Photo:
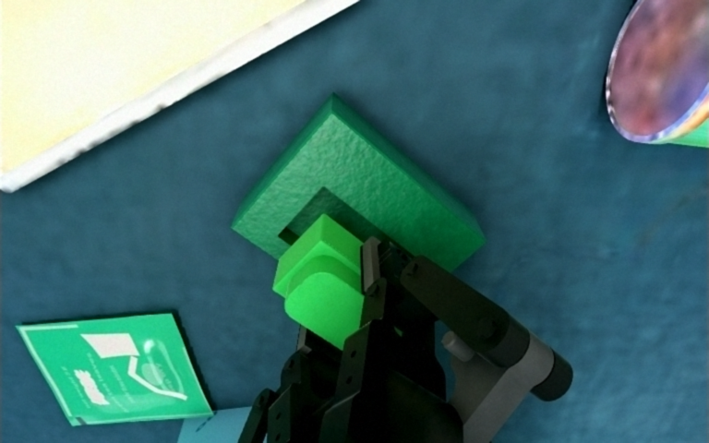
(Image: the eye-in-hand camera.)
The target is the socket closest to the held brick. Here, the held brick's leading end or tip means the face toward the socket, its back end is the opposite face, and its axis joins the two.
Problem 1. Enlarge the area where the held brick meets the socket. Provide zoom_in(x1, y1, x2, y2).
zoom_in(260, 110, 550, 400)
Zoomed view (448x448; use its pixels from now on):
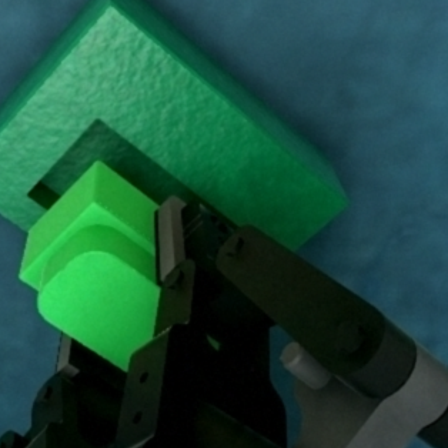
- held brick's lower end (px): [145, 255]
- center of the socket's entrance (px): [143, 218]
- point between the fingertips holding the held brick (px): [145, 273]
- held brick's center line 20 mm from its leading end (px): [145, 298]
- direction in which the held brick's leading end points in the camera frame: [-0.01, -0.49, 0.87]
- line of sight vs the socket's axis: 32.0 degrees
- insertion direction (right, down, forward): [-0.02, -0.48, 0.88]
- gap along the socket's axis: 16.9 mm
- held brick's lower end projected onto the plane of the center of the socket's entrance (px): [144, 225]
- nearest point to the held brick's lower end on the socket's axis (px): [144, 248]
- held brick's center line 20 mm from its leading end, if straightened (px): [146, 297]
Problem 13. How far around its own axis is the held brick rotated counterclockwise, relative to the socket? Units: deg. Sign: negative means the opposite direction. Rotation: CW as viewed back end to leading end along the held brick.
-0.6
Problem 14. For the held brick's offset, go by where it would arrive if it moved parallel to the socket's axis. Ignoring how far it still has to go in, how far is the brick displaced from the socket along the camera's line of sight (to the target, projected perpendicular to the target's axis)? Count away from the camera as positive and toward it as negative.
+2.8 mm
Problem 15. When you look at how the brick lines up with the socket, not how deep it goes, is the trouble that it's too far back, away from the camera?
Yes
